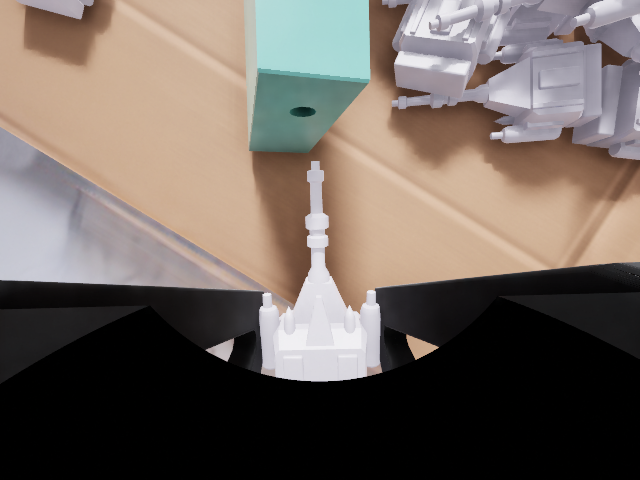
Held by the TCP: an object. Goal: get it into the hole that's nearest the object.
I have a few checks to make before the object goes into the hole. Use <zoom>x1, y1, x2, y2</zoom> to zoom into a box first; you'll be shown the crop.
<zoom>240, 60, 440, 260</zoom>
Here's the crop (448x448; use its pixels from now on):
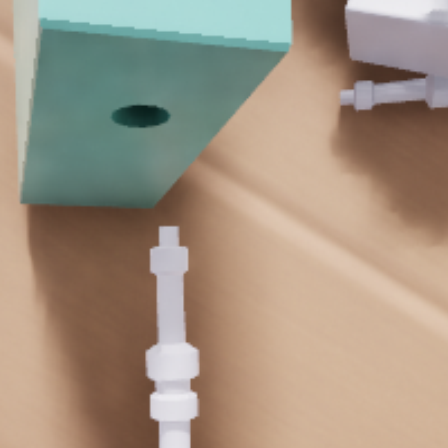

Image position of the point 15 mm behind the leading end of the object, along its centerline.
(172, 354)

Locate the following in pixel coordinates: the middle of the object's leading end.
(168, 226)

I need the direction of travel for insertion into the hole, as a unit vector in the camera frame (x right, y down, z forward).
[-0.03, -1.00, -0.03]

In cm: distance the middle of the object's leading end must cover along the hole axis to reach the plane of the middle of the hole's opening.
1.18 cm

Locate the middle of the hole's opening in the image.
(140, 116)

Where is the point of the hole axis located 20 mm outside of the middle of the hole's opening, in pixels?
(145, 296)

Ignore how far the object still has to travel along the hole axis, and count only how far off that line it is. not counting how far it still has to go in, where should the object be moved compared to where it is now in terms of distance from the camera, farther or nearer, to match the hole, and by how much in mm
nearer, 2.3 mm

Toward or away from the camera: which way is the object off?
Away from the camera

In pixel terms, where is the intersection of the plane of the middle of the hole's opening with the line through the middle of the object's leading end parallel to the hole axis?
(165, 123)

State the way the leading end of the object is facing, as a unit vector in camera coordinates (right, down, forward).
[-0.03, -0.98, -0.22]

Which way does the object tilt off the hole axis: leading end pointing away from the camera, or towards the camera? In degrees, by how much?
10.6° towards

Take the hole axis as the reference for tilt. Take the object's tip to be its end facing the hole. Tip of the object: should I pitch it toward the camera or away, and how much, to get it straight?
Away, 10.6°
